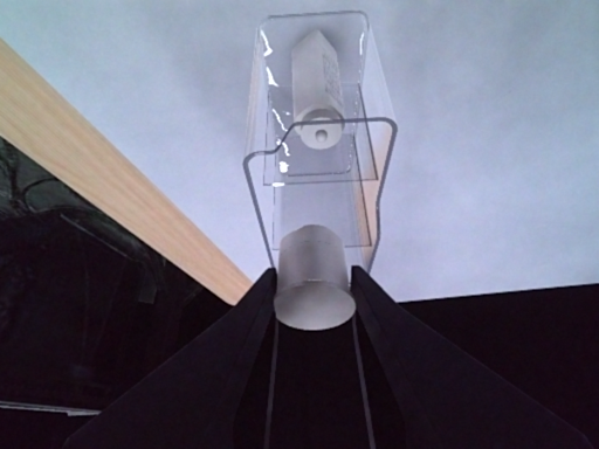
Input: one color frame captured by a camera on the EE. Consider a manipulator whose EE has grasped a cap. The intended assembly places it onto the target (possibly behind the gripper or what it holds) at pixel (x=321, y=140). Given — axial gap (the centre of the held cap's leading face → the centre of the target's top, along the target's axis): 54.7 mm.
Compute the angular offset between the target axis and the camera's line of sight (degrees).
44
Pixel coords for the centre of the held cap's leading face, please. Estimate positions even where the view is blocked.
(311, 247)
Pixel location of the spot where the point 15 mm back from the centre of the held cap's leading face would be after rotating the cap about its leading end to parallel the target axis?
(313, 285)
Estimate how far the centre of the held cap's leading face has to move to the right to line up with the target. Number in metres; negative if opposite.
+0.007
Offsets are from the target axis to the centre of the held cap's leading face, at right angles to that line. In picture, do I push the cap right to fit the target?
Yes
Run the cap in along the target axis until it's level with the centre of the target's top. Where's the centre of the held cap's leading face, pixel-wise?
(307, 143)
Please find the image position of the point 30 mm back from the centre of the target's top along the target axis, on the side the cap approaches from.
(325, 192)
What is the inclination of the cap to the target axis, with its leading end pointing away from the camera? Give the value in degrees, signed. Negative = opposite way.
+13
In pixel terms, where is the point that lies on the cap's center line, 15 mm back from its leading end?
(312, 280)
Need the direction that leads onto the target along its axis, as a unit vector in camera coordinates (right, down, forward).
[-0.02, -0.84, 0.54]
